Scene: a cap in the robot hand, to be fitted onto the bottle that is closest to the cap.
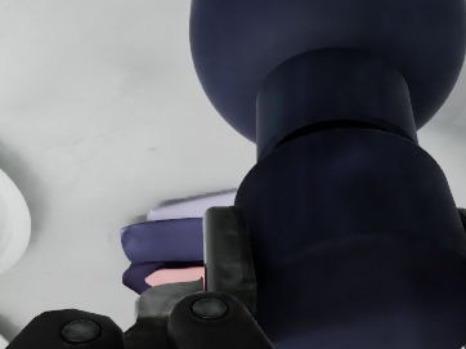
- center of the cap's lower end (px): (339, 205)
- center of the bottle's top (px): (338, 170)
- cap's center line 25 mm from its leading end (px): (359, 308)
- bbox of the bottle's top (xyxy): [256, 112, 422, 221]
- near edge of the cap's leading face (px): (330, 126)
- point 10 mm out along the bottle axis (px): (341, 205)
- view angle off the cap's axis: 46.9°
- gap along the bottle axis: 19.1 mm
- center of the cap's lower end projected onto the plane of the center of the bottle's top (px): (332, 136)
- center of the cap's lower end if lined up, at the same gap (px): (344, 239)

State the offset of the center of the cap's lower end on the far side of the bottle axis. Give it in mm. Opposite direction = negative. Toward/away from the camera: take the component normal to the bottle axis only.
-11.2

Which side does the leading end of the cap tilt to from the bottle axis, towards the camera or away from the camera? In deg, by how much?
away, 4.3°

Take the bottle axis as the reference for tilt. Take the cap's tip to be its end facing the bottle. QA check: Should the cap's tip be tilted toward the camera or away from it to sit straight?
The tip should be tilted 4.3° toward the camera.
